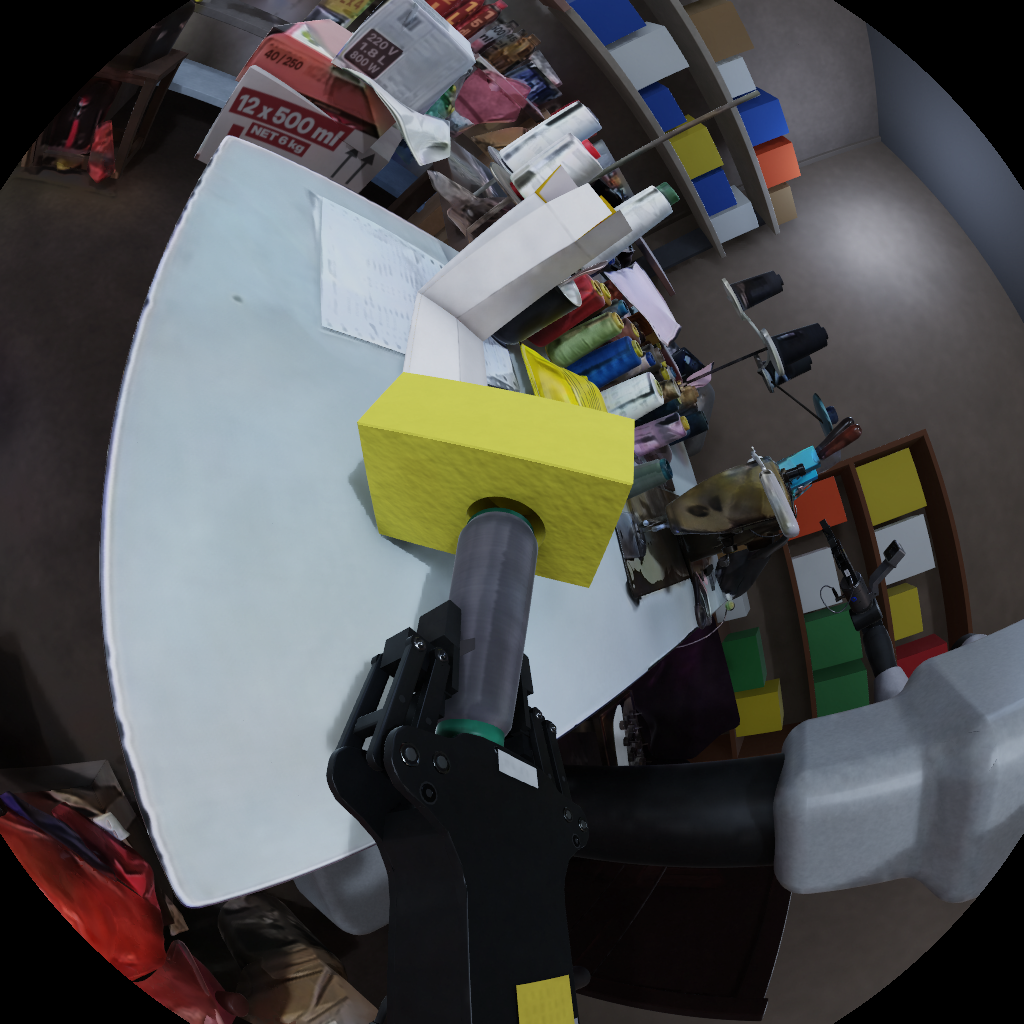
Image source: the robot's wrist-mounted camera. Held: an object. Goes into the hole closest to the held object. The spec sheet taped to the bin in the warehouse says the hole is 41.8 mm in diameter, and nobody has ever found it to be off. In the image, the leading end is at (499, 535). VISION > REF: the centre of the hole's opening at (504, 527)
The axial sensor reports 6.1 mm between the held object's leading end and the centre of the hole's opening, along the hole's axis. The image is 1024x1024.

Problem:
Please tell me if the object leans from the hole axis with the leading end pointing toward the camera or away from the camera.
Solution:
Away
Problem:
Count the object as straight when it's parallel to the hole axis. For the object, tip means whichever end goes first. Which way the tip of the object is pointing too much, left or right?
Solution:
It points too much to the left.
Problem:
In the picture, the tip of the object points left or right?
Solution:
left
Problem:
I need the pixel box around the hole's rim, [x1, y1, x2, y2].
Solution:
[465, 496, 545, 553]
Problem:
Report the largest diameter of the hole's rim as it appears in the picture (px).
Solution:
83 px
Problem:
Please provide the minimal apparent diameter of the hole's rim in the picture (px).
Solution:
54 px
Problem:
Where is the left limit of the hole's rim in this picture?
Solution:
(465, 513)
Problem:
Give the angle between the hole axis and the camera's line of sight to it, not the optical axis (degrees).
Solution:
50°
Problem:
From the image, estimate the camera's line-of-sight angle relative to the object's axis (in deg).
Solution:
42°
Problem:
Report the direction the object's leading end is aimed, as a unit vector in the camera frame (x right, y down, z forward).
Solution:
[0.08, -0.62, 0.78]
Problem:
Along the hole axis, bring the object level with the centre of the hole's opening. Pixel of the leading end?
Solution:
(502, 526)
